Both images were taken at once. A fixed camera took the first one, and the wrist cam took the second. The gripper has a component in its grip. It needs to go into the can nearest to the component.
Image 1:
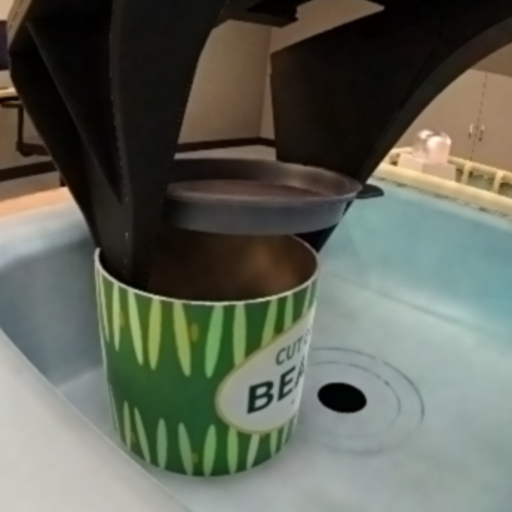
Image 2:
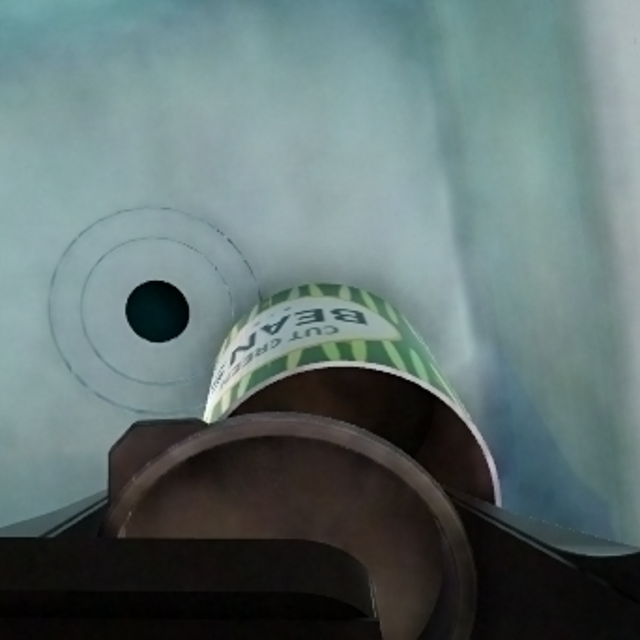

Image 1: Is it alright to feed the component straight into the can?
Not yet. Tilt the component's rear end 3° closer to the camera, pivoting on its leading end. Move the component 8.3 mm left and 9.3 mm closer to the camera. Then guide it straight in.
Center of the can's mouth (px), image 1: (208, 250)
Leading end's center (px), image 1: (241, 205)
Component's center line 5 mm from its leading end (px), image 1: (242, 188)
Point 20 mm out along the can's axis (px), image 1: (212, 178)
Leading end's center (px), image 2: (281, 556)
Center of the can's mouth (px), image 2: (342, 509)
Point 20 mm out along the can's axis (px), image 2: (354, 581)
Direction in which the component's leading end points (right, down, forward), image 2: [0.04, -0.19, 0.98]
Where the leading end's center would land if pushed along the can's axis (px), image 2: (280, 520)
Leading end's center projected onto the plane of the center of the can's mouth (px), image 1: (238, 240)
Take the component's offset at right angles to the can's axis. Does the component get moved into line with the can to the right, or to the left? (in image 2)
right
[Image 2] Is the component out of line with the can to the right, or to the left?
left
